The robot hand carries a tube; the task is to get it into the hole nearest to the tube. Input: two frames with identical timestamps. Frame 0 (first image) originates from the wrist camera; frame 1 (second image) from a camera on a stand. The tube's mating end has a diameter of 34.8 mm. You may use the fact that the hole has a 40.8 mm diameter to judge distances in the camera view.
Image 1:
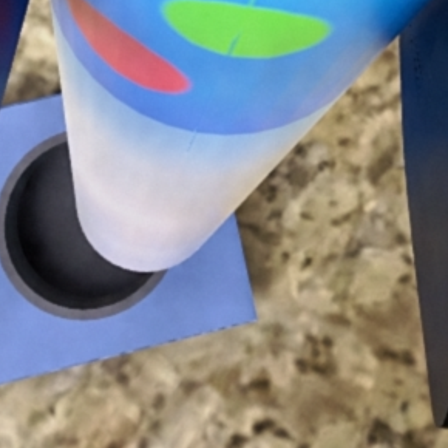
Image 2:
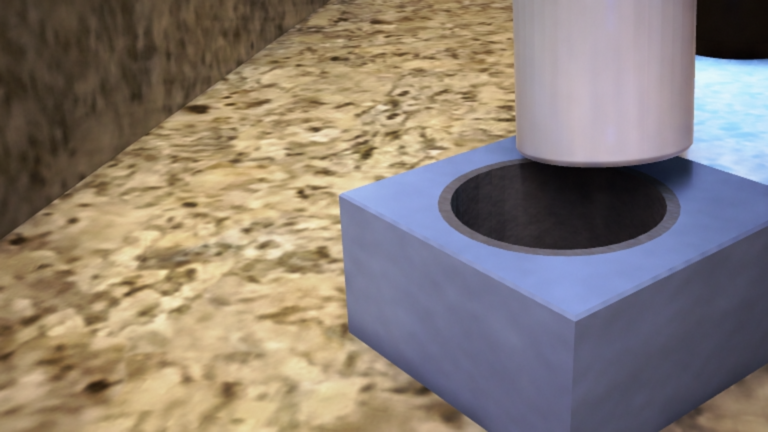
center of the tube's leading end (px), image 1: [147, 197]
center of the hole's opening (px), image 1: [88, 221]
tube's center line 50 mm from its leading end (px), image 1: [154, 163]
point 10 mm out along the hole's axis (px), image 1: [85, 224]
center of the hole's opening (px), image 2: [556, 200]
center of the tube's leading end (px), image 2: [603, 149]
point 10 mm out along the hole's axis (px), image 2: [558, 152]
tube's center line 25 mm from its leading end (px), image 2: [601, 22]
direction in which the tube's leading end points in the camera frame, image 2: [0.08, 0.96, 0.27]
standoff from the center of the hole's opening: 5.6 mm
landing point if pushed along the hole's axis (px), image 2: [601, 175]
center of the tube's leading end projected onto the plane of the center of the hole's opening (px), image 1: [148, 196]

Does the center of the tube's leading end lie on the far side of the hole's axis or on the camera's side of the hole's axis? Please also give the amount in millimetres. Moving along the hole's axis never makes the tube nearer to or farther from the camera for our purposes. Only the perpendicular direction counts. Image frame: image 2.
far side, 13.4 mm

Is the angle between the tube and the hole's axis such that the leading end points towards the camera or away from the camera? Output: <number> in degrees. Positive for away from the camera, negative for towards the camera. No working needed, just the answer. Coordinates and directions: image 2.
-9

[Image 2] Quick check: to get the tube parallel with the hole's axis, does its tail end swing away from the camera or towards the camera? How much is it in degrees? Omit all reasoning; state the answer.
towards, 9°

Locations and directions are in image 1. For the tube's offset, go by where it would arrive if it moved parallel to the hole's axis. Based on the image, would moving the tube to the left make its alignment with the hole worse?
No

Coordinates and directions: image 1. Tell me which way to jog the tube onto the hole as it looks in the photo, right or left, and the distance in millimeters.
Left, 14.7 millimeters

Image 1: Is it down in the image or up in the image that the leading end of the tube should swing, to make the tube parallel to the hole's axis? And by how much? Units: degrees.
up, 9°

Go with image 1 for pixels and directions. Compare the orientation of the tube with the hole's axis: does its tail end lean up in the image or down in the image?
up
